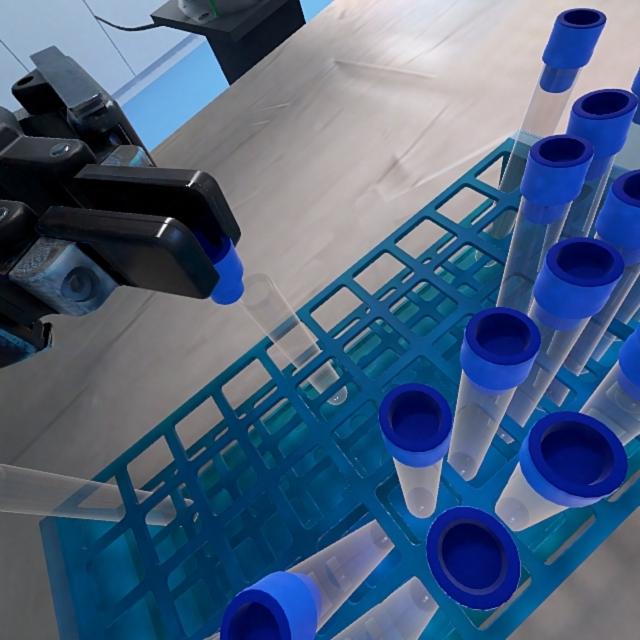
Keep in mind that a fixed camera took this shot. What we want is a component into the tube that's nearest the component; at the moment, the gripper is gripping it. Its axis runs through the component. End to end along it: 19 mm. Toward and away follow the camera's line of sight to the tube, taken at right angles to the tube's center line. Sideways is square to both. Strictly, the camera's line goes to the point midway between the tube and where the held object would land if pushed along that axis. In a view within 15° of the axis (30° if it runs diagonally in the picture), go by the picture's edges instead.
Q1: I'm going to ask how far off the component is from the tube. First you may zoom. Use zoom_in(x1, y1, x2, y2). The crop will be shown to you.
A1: zoom_in(150, 210, 300, 360)
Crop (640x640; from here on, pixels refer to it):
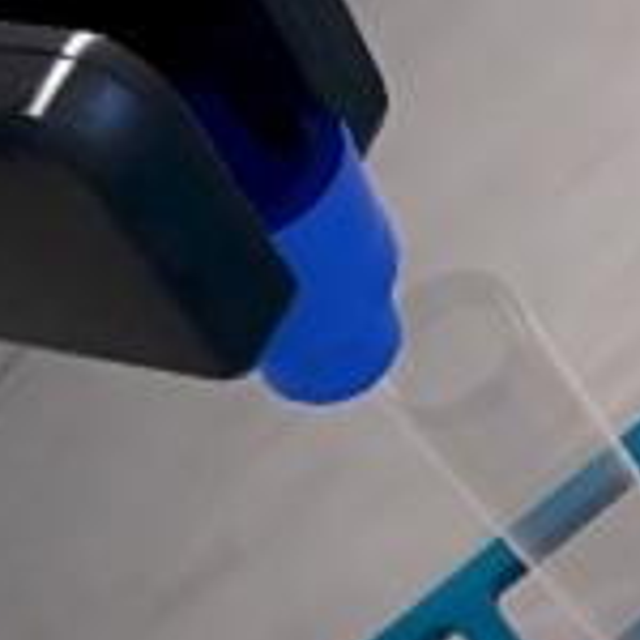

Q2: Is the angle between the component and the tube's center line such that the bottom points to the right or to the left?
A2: Left

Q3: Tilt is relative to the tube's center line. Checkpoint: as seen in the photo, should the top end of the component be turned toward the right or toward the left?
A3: left

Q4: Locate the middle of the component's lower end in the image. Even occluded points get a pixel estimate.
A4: [333, 350]

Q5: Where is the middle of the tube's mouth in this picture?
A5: [443, 343]

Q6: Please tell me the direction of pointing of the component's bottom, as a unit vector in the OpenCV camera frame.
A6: [0.09, 0.51, 0.85]

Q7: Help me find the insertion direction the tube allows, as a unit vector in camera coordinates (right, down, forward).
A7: [0.29, 0.47, 0.83]

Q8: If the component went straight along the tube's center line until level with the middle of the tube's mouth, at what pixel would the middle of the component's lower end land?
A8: [345, 363]

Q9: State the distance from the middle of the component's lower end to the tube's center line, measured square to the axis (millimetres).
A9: 7 mm
